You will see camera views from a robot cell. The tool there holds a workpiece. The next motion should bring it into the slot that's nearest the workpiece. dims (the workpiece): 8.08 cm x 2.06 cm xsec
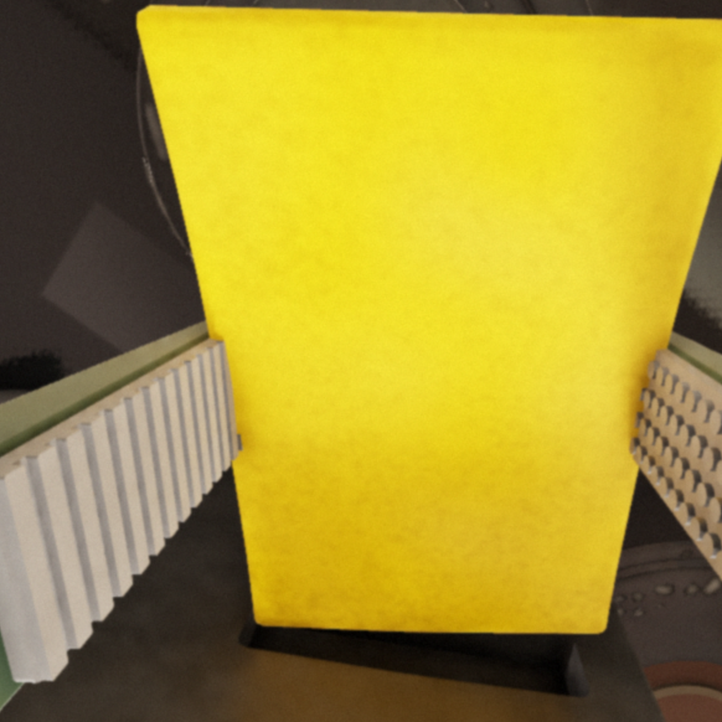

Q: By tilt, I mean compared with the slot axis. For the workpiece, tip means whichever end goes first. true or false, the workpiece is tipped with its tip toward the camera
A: false
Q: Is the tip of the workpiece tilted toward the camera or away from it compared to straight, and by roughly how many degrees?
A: Away from the camera, 13°
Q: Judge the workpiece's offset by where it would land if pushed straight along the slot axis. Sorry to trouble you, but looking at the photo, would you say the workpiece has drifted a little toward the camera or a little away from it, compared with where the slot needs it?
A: away
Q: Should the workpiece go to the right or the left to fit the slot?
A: It should go to the left.
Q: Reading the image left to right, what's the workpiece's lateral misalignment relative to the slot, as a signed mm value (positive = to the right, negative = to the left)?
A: +1.2 mm
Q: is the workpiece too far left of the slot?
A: no
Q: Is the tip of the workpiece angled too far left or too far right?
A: Too far right
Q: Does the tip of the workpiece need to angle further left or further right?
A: Further left
